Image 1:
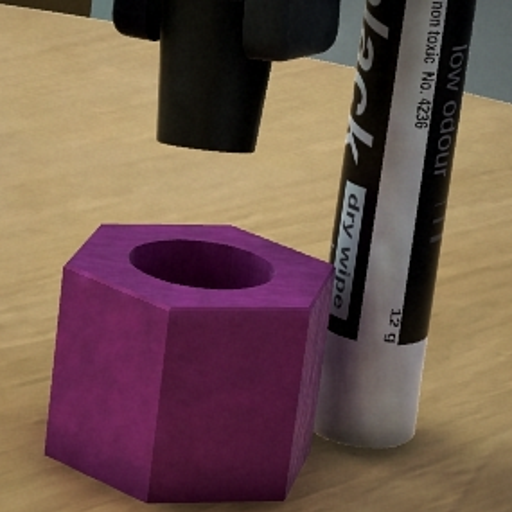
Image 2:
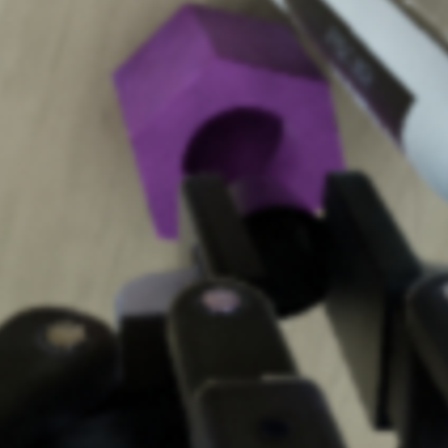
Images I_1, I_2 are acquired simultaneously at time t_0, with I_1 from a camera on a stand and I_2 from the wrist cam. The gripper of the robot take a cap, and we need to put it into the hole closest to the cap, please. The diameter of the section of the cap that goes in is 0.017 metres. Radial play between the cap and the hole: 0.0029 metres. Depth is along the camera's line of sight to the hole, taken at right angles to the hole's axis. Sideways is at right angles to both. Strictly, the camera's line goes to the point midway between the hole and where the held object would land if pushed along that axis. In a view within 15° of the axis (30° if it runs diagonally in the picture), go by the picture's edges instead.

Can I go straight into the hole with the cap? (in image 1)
Not yet. Tilt the cap's back end 12.7 degrees to the near side, pivoting on its leading end. Then push it straight in.
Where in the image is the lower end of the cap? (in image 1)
[205, 147]
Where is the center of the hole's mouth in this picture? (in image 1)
[202, 264]
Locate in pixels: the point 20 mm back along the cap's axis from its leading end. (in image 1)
[220, 15]
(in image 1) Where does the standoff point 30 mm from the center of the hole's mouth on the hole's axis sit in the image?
[224, 76]
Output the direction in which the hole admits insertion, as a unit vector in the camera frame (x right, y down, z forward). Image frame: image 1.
[-0.11, 0.92, 0.37]
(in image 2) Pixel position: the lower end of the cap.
[257, 216]
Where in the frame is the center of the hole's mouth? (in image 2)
[241, 162]
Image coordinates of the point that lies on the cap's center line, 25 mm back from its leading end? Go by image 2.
[281, 269]
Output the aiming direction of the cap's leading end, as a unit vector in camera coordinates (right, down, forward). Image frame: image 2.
[-0.01, -0.17, 0.99]
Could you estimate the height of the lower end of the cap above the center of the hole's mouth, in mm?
18.7 mm
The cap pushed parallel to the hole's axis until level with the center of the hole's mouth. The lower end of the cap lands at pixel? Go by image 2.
[234, 167]
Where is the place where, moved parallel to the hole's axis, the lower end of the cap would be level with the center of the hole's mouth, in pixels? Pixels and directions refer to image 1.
[191, 263]
